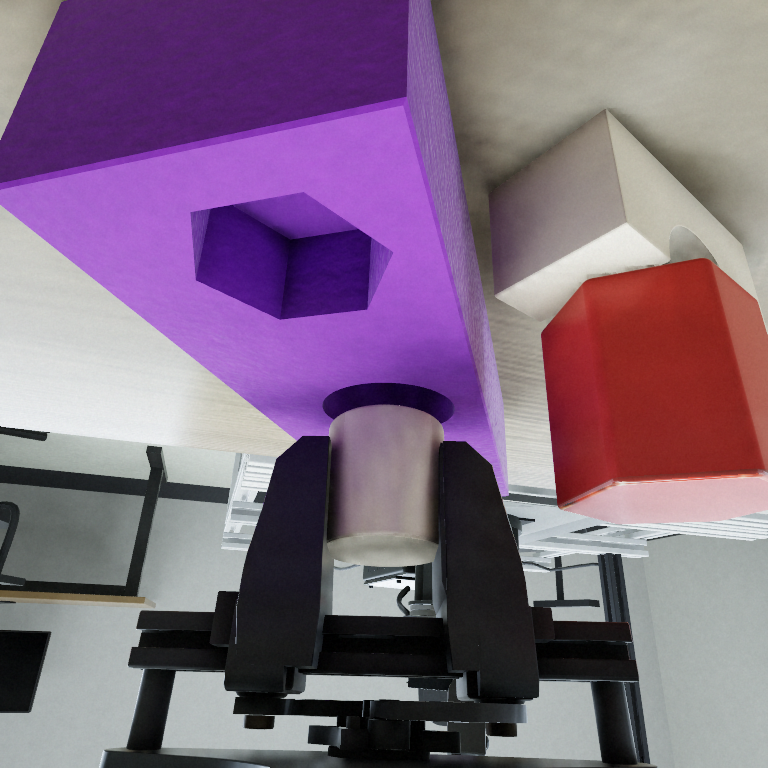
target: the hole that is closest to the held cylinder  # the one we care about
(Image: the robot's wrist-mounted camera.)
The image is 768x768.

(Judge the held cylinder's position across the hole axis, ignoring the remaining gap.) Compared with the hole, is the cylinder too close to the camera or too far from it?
Too far

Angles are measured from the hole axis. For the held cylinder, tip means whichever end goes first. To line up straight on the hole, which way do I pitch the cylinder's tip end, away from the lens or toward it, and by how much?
Toward the lens, 6.7°
